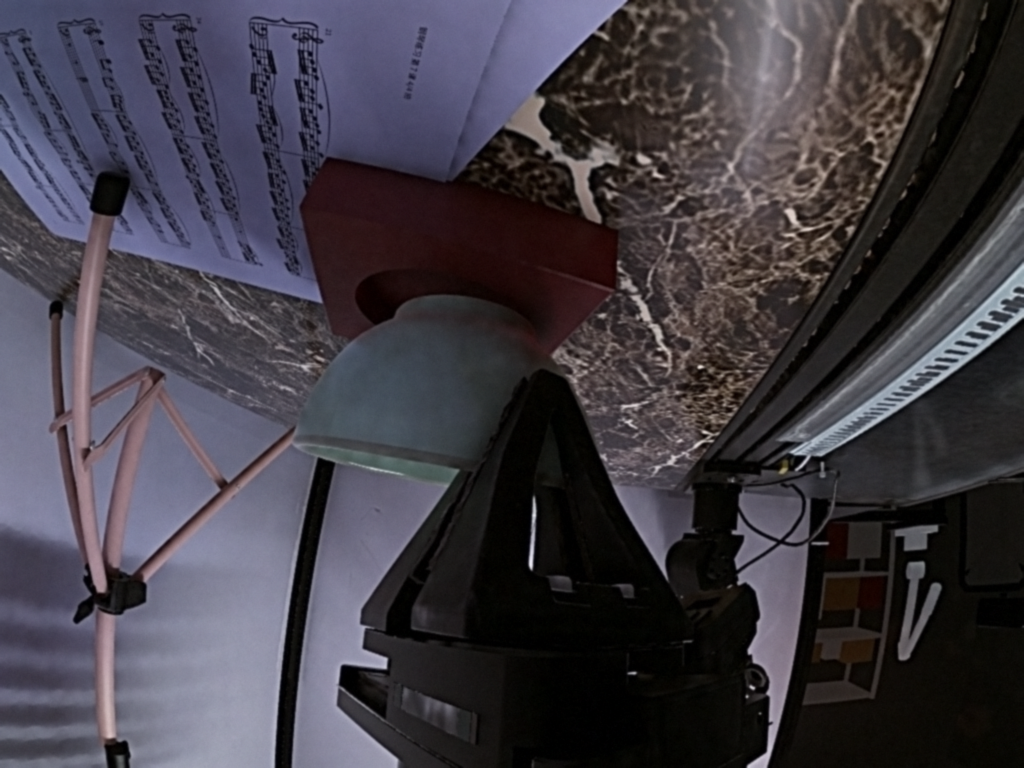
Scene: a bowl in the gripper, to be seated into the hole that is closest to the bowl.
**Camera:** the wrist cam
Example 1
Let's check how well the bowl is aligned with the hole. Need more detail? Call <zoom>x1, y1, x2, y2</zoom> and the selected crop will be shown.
<zoom>280, 120, 730, 570</zoom>
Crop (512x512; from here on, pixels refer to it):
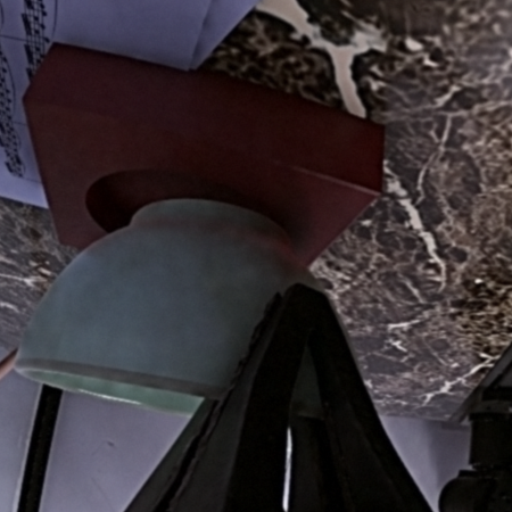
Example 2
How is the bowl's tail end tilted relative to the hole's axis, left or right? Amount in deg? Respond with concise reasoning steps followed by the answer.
Leading end at (210,234)
50 mm back along its center line: (189,372)
If it were straight, that would be at (181,370)
The difference has a component of 8.3 px right
At about 3.01 px/mm, that's 8.3 / 3.01 = 2.8 mm
Its tail end leans asin(2.8 / 50) = 3° that way, so its leading end points left
So: 3° right
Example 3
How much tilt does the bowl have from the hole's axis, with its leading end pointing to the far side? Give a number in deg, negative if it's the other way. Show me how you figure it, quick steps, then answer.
Leading end at (210,234)
50 mm back along its center line: (189,372)
If it were straight, that would be at (181,370)
The difference has a component of 1.2 px to the far side
At about 0.52 px/mm, that's 1.2 / 0.52 = 2.3 mm
Its tail end leans asin(2.3 / 50) = 3° that way, so its leading end points to the near side
So: -3
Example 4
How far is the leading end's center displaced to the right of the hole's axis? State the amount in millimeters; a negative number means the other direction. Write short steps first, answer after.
Leading end at (210,234), hole at (183,226)
Gap along the axis ≈ 3.2 mm
Pushed straight in, it lands at (212,227)
Its miss has a component of 28.7 px right
Scale that way ≈ 2.72 px/mm
Offset = 28.7 / 2.72 = 10.6 mm
So: 10.6
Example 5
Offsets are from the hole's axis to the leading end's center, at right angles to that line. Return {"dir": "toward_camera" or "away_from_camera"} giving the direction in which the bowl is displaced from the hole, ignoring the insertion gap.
{"dir": "toward_camera"}
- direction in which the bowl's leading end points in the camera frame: [0.12, -0.95, 0.28]
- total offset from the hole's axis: 11.7 mm
